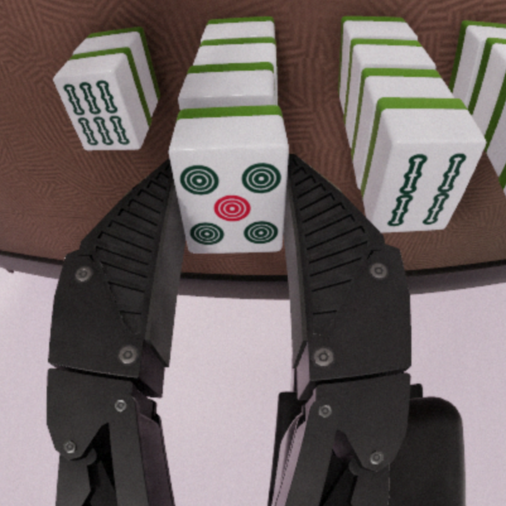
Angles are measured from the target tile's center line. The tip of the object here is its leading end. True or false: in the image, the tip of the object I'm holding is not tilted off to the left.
False

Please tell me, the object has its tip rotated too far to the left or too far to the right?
Too far to the left.

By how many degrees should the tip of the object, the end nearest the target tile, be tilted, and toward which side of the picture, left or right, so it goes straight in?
4° to the right

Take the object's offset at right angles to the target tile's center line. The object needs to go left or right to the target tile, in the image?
Left

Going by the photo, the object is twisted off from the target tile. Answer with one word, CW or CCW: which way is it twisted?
CW

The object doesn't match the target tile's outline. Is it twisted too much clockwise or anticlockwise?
clockwise

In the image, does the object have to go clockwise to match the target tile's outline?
No.

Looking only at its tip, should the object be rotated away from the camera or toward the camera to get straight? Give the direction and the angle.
Toward the camera, 7°
